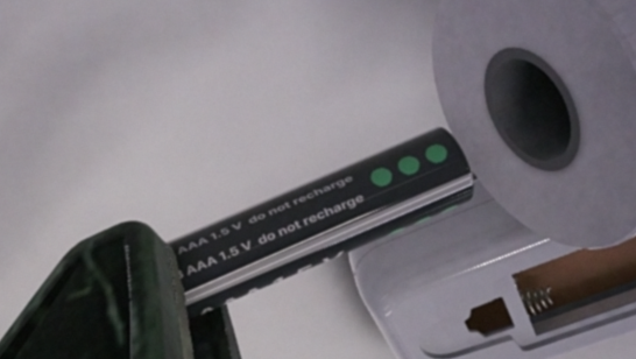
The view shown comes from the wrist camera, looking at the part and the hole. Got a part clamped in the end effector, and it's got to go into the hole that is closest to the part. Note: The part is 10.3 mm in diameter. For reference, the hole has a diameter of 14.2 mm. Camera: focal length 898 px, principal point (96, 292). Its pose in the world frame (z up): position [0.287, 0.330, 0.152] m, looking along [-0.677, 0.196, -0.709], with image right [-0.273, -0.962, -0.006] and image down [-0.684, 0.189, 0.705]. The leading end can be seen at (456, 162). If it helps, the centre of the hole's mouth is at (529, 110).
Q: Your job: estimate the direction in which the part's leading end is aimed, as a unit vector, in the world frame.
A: [0.07, -0.97, -0.23]

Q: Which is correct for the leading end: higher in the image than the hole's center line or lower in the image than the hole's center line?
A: lower

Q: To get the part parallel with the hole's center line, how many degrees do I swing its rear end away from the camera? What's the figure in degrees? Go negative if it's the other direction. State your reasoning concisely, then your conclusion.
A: If it were straight, the part would be seen about 62° from end-on
It's seen about 71° from end-on
Its rear end leans 71 - 62 = 9° away from the camera, so its leading end points toward the camera
So: -9

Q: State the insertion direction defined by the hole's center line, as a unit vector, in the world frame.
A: [0.00, -0.92, -0.39]

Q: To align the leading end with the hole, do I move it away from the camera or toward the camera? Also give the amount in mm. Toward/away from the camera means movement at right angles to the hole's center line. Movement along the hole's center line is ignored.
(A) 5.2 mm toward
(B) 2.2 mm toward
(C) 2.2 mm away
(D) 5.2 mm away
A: C

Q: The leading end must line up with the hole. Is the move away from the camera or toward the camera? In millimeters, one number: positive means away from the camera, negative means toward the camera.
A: +2.2

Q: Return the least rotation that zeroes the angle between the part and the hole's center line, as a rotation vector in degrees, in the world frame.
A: [9, 2, -4]

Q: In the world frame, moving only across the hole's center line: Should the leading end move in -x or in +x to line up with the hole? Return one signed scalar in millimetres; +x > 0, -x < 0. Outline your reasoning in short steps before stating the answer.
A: Move down in the image ≈ -1.6 mm, along [-0.70, -0.27, 0.66]
Move away from the camera ≈ 2.2 mm, along [-0.71, 0.27, -0.65]
x: -1.6 × -0.7 + 2.2 × -0.71 = -0.4 mm
So: -0.4

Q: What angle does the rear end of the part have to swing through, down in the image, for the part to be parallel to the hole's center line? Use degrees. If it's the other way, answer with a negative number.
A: +4

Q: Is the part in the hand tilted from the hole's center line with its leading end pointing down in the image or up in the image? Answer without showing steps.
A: down

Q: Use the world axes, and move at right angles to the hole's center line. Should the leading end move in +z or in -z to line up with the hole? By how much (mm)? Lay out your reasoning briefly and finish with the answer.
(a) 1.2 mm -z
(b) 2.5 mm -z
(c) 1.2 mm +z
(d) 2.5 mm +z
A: Move down in the image ≈ -1.6 mm, along [-0.70, -0.27, 0.66]
Move away from the camera ≈ 2.2 mm, along [-0.71, 0.27, -0.65]
z: -1.6 × 0.66 + 2.2 × -0.65 = -2.5 mm
So: b
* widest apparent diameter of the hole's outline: 111 px
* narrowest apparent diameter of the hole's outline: 67 px
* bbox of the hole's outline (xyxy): [491, 58, 571, 160]
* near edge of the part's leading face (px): (469, 155)
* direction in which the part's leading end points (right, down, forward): [0.92, -0.39, -0.08]
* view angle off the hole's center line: 57 degrees
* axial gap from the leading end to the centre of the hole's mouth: 13.2 mm
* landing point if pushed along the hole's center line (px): (544, 117)
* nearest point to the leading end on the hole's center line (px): (442, 154)
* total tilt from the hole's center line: 10 degrees
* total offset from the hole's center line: 2.7 mm
